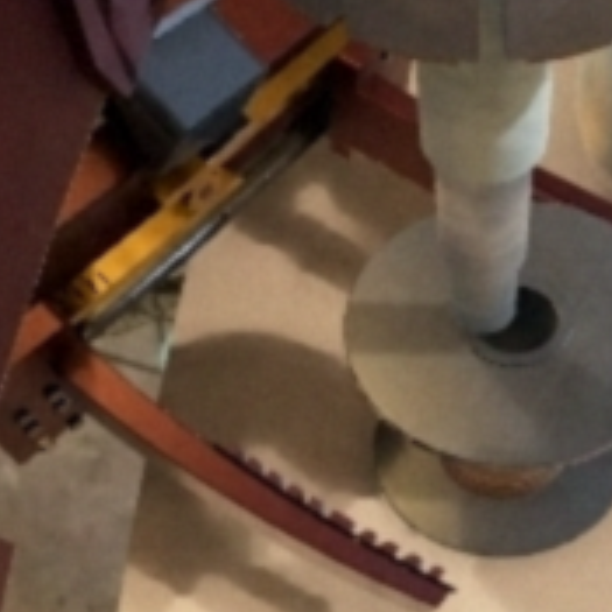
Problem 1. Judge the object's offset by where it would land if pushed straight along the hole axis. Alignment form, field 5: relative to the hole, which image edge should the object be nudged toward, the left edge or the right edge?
Right edge
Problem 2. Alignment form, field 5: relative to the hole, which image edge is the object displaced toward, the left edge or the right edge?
Left edge
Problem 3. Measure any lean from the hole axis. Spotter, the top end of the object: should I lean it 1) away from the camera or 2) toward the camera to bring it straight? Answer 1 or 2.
1
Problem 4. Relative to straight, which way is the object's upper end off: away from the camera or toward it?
Its upper end is off toward the camera.
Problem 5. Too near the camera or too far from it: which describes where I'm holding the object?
Too near the camera.
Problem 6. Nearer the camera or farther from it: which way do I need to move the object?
Farther from it.
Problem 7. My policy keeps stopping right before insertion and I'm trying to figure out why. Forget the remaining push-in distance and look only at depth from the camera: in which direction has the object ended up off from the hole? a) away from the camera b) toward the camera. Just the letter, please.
b
